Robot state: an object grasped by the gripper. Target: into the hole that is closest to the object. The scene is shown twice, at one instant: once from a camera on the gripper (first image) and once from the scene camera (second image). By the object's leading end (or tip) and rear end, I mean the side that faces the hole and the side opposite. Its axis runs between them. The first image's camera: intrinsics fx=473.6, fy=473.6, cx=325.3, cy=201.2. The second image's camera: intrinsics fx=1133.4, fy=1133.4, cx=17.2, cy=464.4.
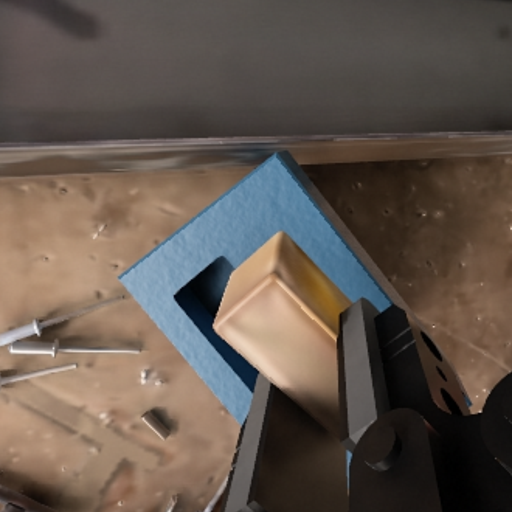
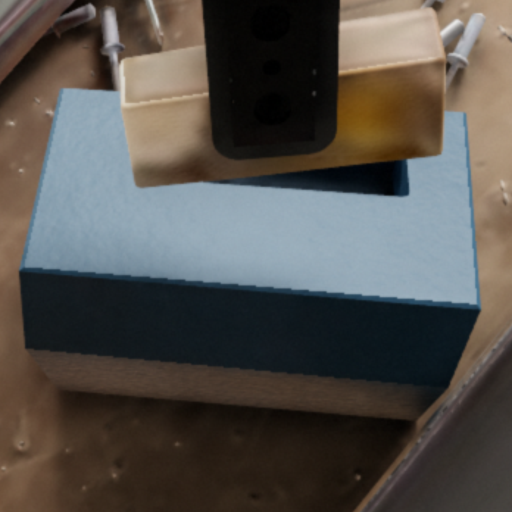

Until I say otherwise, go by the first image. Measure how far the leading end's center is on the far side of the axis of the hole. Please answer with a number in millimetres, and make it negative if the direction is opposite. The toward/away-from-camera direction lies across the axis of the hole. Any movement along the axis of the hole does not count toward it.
-23.4

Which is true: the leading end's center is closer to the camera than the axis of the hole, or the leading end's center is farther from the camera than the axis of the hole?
Closer

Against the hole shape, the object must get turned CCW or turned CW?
CW

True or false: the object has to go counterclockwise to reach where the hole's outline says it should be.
False.
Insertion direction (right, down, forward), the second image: [0.06, 0.56, 0.83]
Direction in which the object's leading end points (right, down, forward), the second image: [0.24, 0.64, 0.73]

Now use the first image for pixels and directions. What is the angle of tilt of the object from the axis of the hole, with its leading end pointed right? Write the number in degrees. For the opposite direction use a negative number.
-6
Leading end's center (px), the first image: [338, 334]
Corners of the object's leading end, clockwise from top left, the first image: [226, 272], [282, 227], [438, 390], [384, 425]
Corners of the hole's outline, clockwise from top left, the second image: [139, 118], [407, 135], [409, 197], [129, 177]
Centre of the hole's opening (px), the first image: [261, 353]
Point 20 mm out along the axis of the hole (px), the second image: [280, 84]

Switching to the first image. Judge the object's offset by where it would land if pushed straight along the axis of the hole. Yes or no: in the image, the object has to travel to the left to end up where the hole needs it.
Yes

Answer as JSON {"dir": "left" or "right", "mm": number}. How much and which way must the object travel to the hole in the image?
{"dir": "left", "mm": 19.2}
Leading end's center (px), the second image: [280, 149]
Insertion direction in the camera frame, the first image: [0.04, -0.13, 0.99]
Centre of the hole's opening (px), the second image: [268, 156]
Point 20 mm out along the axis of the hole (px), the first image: [248, 388]

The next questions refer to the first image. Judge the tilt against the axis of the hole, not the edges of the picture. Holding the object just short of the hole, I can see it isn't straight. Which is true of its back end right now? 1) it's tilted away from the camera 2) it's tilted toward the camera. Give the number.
1

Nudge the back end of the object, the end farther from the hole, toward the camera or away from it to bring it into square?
Toward the camera
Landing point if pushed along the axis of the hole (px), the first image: [339, 296]
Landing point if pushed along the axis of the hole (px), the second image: [263, 250]
